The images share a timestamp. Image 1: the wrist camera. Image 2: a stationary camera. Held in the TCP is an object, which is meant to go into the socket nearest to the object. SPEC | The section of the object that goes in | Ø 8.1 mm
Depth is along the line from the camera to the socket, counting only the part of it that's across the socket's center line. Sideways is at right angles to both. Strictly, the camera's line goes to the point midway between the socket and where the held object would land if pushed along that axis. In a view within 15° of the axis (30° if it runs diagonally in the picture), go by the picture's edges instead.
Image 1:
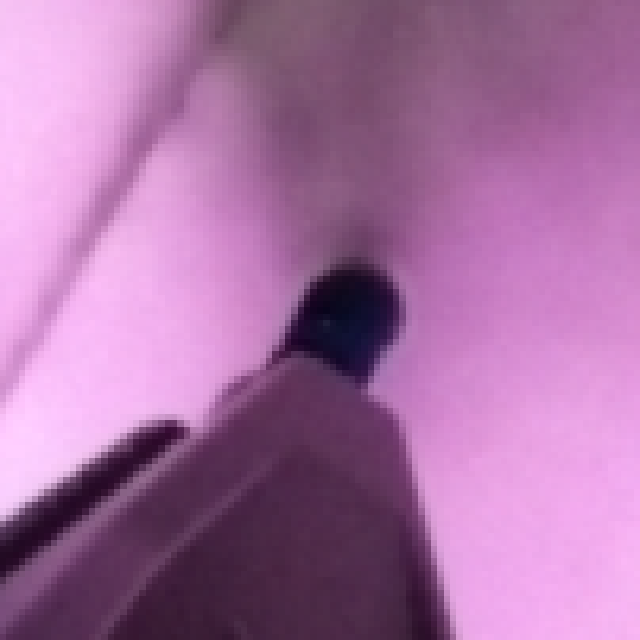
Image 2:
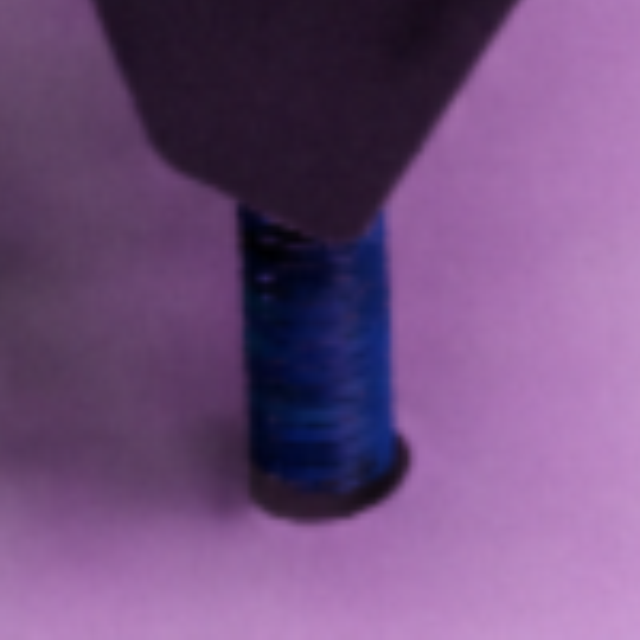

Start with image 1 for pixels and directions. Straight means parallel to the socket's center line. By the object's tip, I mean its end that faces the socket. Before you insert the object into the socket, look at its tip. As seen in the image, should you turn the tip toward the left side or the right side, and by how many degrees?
The right side, 9 degrees
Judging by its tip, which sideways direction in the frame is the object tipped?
Left
